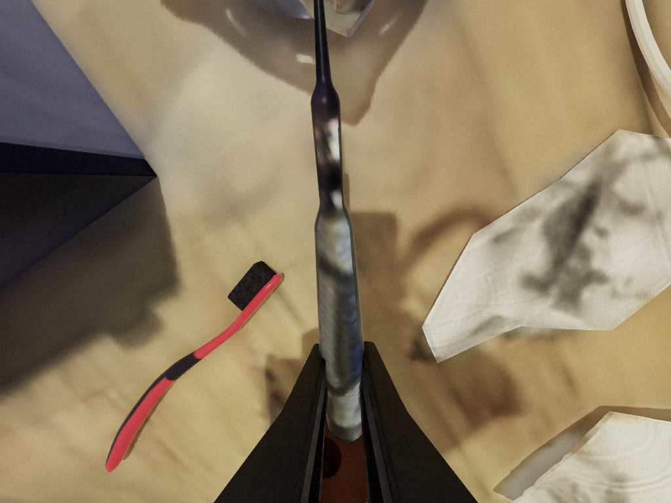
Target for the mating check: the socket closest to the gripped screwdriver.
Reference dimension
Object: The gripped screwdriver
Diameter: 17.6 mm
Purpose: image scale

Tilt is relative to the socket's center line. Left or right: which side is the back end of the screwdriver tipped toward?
Left
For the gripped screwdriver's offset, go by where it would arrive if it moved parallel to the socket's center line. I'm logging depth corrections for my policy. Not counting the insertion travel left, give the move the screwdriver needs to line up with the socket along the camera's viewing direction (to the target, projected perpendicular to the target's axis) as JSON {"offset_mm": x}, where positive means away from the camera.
{"offset_mm": 0.9}
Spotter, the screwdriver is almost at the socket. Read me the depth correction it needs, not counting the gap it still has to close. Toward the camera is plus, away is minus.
-0.9 mm
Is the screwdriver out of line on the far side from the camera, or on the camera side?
On the camera side, 0.9 mm.
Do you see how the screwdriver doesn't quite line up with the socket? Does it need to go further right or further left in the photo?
It needs to go further left.
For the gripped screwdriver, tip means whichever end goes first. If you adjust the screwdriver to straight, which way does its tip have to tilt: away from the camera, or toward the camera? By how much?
Toward the camera, 16 degrees
